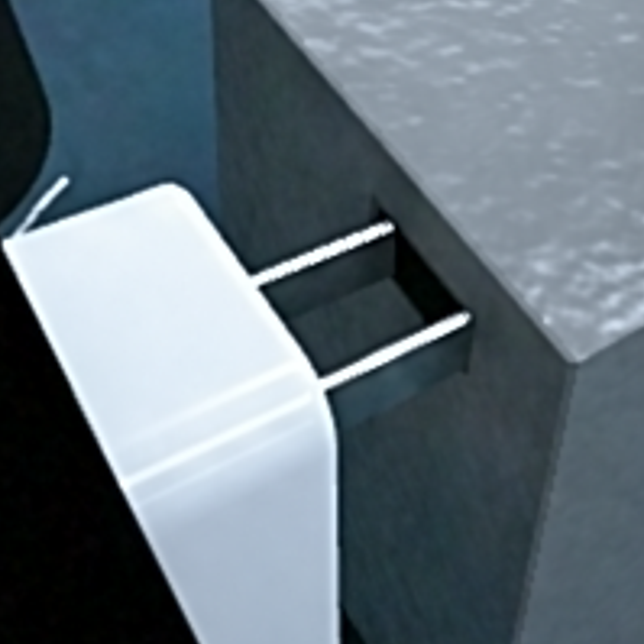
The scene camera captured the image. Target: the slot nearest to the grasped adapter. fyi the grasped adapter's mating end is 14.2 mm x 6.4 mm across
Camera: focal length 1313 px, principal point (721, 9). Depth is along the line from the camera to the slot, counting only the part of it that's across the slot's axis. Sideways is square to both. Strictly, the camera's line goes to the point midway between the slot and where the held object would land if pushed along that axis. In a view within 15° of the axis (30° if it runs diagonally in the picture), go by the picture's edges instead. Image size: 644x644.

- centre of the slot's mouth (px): (418, 282)
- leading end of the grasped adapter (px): (429, 291)
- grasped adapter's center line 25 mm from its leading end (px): (139, 422)
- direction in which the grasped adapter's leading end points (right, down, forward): [0.75, -0.27, 0.61]
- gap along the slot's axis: 1.6 mm
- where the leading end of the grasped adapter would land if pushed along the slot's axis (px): (445, 283)
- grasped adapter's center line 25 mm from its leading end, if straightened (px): (141, 426)
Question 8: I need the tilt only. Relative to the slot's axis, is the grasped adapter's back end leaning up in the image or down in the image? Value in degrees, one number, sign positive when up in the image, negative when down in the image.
1
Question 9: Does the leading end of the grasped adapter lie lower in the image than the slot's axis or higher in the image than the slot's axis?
lower
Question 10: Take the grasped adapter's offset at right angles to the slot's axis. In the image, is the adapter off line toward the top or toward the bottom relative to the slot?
Toward the bottom
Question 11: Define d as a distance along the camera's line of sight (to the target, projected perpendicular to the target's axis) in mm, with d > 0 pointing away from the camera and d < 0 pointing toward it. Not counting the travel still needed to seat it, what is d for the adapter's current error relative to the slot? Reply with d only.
-5.4
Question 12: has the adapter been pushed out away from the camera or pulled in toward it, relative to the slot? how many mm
pulled in toward the camera, 5.4 mm
